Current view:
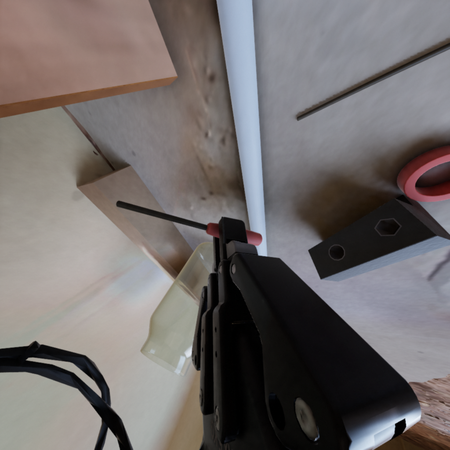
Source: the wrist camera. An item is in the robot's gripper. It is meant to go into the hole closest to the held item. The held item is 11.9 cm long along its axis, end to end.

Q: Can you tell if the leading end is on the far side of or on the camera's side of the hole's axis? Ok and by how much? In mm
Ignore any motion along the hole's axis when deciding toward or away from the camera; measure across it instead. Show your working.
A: Leading end at (260, 240), hole at (336, 252)
Gap along the axis ≈ 115.1 mm
Pushed straight in, it lands at (346, 256)
Its miss has a component of 10.0 px towards the camera
Scale that way ≈ 0.9 px/mm
Offset = 10.0 / 0.9 = 11.1 mm
=> camera's side, 11.1 mm
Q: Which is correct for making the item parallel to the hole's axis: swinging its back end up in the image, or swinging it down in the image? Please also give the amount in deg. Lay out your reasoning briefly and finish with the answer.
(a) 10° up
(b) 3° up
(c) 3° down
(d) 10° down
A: Leading end at (260, 240)
50 mm back along its center line: (208, 227)
If it were straight, that would be at (208, 230)
The difference has a component of 3.2 px up in the image
At about 1.19 px/mm, that's 3.2 / 1.19 = 2.7 mm
Its back end leans asin(2.7 / 50) = 3° that way, so its leading end points down in the image
=> c
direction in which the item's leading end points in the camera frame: [0.93, 0.25, 0.26]
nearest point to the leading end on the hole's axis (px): (254, 236)
